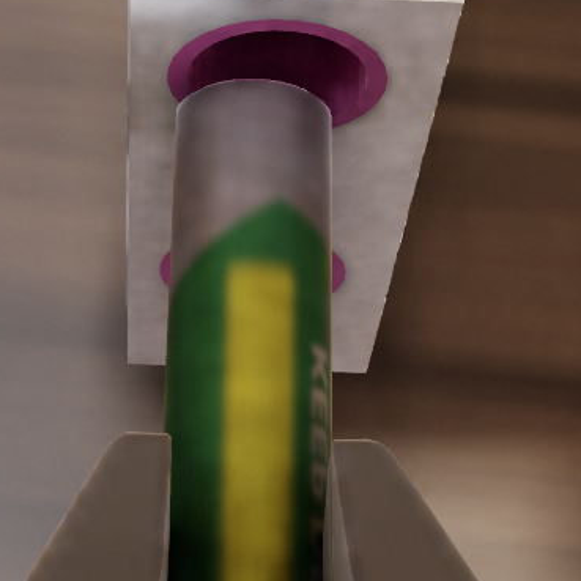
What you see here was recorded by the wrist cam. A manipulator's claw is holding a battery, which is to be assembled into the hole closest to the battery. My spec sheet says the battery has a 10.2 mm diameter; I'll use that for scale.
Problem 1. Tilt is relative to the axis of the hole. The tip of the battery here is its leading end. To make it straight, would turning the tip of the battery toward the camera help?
No
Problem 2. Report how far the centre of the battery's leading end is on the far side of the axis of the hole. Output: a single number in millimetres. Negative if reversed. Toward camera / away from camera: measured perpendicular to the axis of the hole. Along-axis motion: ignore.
2
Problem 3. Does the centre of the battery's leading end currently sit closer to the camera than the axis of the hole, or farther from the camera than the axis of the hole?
farther
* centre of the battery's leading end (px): (253, 108)
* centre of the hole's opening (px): (277, 80)
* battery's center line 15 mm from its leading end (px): (249, 324)
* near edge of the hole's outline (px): (278, 30)
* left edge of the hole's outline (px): (186, 79)
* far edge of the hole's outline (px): (276, 126)
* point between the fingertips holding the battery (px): (246, 519)
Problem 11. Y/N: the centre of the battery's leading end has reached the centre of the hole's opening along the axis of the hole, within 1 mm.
yes
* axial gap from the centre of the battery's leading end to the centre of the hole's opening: 1 mm
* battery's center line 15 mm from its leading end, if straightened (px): (250, 316)
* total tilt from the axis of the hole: 5°
